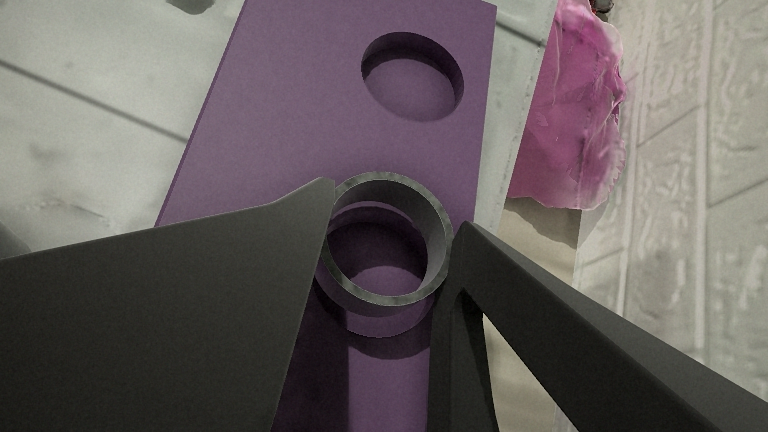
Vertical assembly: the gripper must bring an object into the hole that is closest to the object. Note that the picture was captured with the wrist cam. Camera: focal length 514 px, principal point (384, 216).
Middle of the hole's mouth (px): (376, 271)
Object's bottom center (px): (374, 252)
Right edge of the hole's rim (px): (437, 276)
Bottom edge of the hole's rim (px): (376, 337)
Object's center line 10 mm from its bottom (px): (386, 236)
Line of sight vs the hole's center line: 22°
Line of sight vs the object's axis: 23°
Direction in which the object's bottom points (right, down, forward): [-0.25, 0.37, 0.89]
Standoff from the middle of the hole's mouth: 3.0 mm
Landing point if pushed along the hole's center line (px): (371, 257)
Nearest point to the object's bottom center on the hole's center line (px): (379, 267)
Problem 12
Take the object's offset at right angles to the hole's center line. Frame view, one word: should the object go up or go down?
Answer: down
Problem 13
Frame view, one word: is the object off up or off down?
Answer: up
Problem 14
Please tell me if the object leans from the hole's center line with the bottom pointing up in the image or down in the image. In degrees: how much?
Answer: 0°
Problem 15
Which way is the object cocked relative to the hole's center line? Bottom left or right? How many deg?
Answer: 0°
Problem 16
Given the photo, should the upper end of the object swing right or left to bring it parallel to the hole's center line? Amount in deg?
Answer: 0°
